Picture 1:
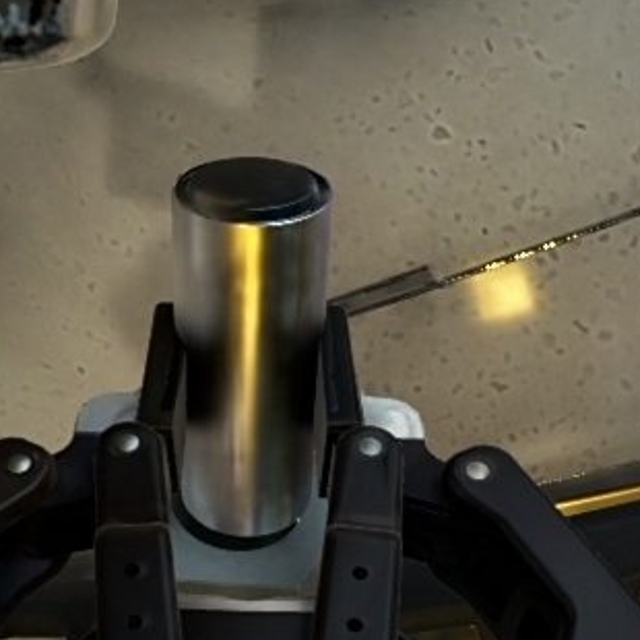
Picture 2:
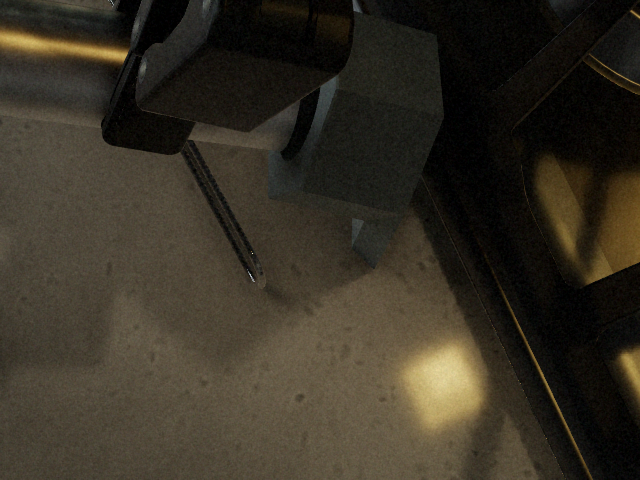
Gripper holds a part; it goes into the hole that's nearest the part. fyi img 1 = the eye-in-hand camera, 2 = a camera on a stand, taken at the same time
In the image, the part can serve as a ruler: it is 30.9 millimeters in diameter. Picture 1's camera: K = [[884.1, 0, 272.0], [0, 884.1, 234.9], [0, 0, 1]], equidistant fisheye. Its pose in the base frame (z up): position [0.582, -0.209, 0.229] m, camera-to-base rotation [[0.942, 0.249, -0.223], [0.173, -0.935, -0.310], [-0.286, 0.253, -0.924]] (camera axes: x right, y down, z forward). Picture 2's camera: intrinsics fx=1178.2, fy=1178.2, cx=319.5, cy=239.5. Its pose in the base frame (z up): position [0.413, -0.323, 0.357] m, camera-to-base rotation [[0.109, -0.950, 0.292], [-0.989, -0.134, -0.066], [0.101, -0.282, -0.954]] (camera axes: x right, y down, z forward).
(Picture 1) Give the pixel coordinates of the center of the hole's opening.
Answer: (236, 498)
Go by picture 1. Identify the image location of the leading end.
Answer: (246, 489)
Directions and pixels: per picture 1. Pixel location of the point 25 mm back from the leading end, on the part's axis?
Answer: (247, 409)
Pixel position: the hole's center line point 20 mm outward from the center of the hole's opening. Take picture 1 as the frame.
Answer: (242, 442)
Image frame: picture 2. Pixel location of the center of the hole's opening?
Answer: (299, 105)
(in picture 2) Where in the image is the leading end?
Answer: (287, 95)
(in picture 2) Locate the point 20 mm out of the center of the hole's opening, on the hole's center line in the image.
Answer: (231, 87)
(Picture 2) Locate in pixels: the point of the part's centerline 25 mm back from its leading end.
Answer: (198, 82)
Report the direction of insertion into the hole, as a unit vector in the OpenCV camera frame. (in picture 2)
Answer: [0.92, 0.20, 0.32]
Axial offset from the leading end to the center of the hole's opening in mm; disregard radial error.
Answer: 3.8 mm
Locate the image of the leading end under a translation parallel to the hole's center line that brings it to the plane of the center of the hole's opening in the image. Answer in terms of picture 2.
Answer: (299, 99)
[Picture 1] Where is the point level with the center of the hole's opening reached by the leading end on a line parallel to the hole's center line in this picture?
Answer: (245, 499)
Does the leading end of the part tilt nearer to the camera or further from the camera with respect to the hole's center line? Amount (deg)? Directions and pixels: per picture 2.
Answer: 1.7 degrees nearer
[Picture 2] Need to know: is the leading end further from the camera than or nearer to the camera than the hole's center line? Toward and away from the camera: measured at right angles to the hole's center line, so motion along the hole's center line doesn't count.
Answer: further
